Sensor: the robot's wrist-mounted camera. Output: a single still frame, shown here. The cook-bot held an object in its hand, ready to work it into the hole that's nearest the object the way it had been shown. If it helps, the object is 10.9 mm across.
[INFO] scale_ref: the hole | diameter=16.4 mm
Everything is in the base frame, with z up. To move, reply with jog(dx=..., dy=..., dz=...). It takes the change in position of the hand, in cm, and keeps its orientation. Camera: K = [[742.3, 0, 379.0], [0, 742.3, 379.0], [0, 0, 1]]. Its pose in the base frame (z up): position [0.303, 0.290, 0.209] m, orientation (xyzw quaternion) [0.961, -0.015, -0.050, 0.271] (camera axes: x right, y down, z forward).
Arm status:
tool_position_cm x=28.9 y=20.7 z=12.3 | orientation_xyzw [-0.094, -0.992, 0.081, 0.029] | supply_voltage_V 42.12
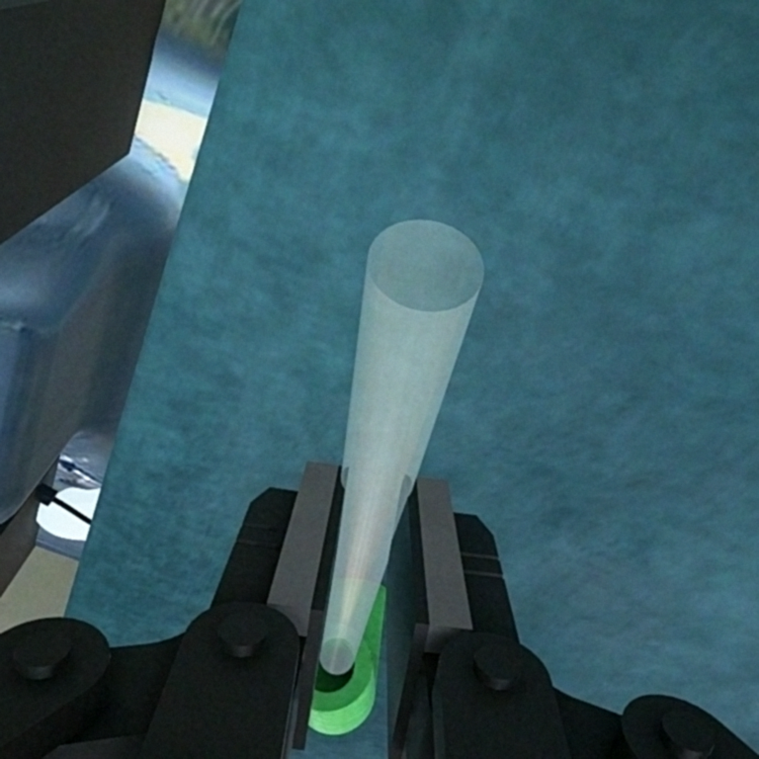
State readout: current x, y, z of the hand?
x=28.9 y=20.7 z=12.3
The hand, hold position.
jog(dx=0.0, dy=0.0, dz=0.0)
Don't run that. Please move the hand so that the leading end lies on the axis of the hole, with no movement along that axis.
jog(dx=-0.3, dy=0.0, dz=0.2)
